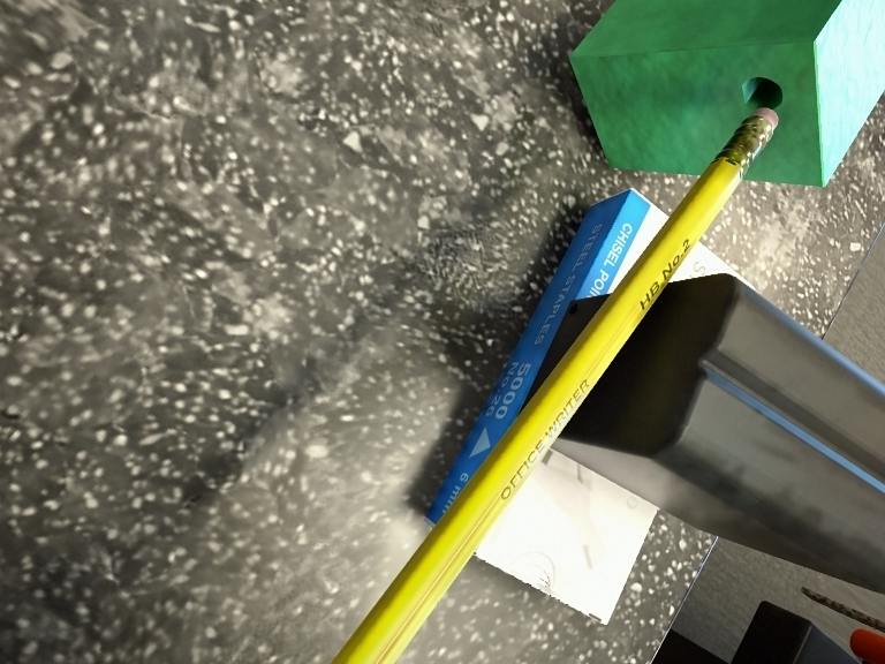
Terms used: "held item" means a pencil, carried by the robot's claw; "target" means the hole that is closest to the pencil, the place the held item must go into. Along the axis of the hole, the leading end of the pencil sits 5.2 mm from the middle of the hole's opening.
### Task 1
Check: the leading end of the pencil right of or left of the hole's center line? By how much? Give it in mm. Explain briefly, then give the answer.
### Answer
Leading end at (765, 117), hole at (760, 94)
Gap along the axis ≈ 5.2 mm
Pushed straight in, it lands at (775, 103)
Its miss has a component of 16.9 px right
Scale that way ≈ 4.39 px/mm
Offset = 16.9 / 4.39 = 3.8 mm
Answer: Right, 3.8 mm
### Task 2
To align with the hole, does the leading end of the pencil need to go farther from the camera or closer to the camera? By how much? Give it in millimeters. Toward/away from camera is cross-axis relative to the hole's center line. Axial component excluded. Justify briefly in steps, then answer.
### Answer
Leading end at (765, 117), hole at (760, 94)
Gap along the axis ≈ 5.2 mm
Pushed straight in, it lands at (775, 103)
Its miss has a component of 0.9 px farther from the camera
Scale that way ≈ 3.63 px/mm
Offset = 0.9 / 3.63 = 0.2 mm
Answer: Closer, 0.2 mm
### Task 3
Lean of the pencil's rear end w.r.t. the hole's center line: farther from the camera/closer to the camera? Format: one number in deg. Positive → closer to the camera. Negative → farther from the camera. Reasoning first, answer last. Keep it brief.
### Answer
If it were straight, the pencil would be seen about 45° from end-on
It's seen about 39° from end-on
Its rear end leans 45 - 39 = 6° closer to the camera, so its leading end points farther from the camera
Answer: 6
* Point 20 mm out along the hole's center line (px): (720, 153)
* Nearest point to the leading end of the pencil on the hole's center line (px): (750, 109)
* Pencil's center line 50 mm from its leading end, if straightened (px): (658, 276)
